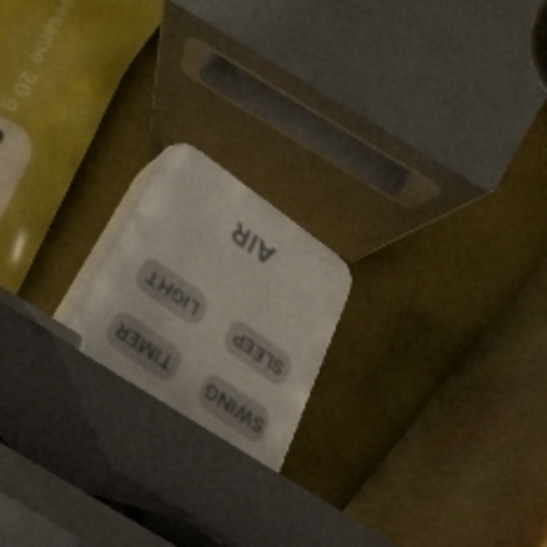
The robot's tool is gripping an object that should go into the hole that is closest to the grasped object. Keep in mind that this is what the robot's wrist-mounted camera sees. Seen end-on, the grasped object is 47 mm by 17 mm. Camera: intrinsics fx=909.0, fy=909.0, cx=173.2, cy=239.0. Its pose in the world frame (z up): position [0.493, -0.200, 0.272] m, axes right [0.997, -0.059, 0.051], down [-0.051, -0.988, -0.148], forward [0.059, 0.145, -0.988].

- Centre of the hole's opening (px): [304, 126]
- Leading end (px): [251, 214]
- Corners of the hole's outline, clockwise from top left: [205, 47], [423, 179], [393, 198], [197, 79]
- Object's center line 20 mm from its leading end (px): [213, 292]
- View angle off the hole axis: 71 deg
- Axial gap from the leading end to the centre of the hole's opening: 21.7 mm
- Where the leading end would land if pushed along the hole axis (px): [305, 126]
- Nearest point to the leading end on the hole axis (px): [250, 214]
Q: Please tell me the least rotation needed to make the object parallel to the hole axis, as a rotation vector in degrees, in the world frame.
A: [18, -12, -4]
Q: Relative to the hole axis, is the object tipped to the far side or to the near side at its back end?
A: Near side
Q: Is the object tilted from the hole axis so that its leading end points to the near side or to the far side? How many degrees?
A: 22 deg to the far side
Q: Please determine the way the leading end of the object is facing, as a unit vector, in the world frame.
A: [0.47, 0.80, -0.37]
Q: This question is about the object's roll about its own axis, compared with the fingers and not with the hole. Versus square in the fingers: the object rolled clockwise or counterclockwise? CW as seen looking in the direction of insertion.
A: Clockwise
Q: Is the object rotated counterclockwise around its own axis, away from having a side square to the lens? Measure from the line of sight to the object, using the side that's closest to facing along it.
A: No
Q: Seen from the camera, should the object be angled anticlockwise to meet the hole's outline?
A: Yes
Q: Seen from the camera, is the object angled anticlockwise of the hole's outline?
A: No
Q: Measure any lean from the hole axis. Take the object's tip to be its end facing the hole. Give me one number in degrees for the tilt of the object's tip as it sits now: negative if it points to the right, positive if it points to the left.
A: +4°
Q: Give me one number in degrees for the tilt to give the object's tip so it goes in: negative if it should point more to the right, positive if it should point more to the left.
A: -4°
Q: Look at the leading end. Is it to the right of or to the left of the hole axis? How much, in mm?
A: 0.2 mm right
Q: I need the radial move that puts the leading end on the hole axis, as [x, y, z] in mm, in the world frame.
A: [-0.2, 0.1, -0.3]
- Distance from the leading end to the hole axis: 0.4 mm
